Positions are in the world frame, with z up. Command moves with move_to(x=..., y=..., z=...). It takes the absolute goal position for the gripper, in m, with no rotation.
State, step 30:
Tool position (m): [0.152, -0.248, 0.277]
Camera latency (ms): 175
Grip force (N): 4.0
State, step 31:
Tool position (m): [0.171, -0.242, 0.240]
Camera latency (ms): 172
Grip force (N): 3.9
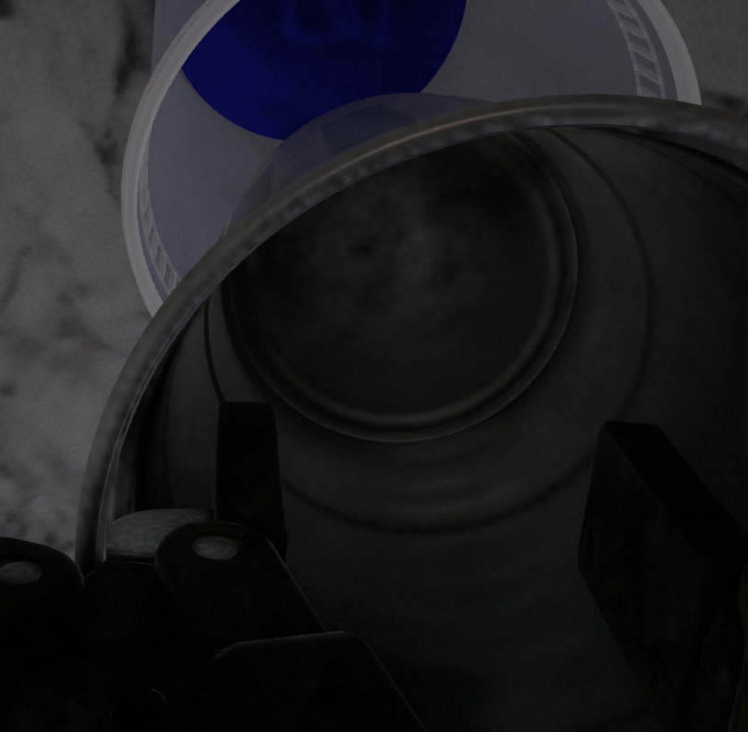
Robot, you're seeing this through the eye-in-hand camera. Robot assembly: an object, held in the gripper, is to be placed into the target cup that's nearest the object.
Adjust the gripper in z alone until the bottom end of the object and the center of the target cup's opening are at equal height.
move_to(x=0.171, y=-0.242, z=0.220)
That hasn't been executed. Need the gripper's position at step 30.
[0.152, -0.248, 0.277]
